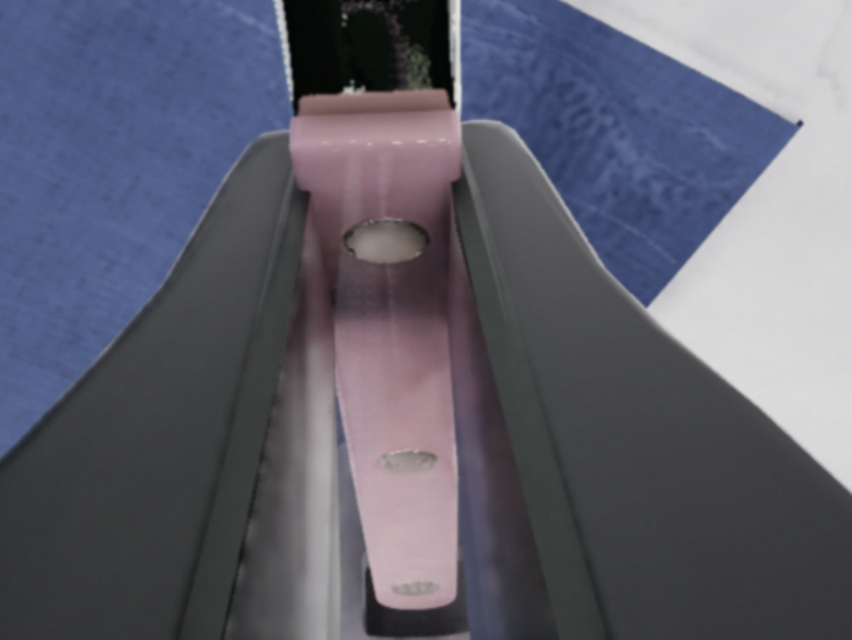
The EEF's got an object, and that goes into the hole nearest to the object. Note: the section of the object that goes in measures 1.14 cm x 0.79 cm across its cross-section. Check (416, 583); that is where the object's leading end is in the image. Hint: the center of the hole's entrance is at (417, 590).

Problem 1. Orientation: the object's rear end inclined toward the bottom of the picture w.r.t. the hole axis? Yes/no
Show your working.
Leading end at (416, 583)
50 mm back along its center line: (405, 456)
If it were straight, that would be at (414, 511)
The difference has a component of 56.0 px toward the top of the picture
At about 9.21 px/mm, that's 56.0 / 9.21 = 6.1 mm
Its rear end leans asin(6.1 / 50) = 7° that way, so its leading end points toward the bottom of the picture
Answer: No

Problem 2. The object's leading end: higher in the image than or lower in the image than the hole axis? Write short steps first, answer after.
Leading end at (416, 583), hole at (417, 590)
Gap along the axis ≈ 1.0 mm
Pushed straight in, it lands at (416, 585)
Its miss has a component of 5.2 px toward the top of the picture
Scale that way ≈ 7.31 px/mm
Offset = 5.2 / 7.31 = 0.7 mm
Answer: Higher

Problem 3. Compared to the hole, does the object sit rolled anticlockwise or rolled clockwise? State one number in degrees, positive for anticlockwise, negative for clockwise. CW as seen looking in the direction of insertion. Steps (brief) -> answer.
Across its leading end, its midline runs from (388, 584) to (444, 583)
Matched to the hole, that would run from (388, 585) to (444, 582)
So it's rolled about 1° clockwise
Answer: -1

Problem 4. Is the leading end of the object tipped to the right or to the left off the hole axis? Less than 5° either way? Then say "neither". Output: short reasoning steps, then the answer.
Leading end at (416, 583)
50 mm back along its center line: (405, 456)
If it were straight, that would be at (414, 511)
The difference has a component of 10.0 px to the left
At about 9.03 px/mm, that's 10.0 / 9.03 = 1.1 mm
Its rear end leans asin(1.1 / 50) = 1° that way, so its leading end points to the right
Answer: neither

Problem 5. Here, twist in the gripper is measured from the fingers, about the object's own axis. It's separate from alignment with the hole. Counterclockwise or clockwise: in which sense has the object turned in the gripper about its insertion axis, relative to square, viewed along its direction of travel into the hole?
Clockwise

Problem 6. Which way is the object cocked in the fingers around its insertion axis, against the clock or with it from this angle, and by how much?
With the clock, 2°

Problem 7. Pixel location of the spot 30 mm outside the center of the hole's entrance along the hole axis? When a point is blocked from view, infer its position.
(417, 552)

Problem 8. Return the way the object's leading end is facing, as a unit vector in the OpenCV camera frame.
[0.03, 0.59, 0.80]
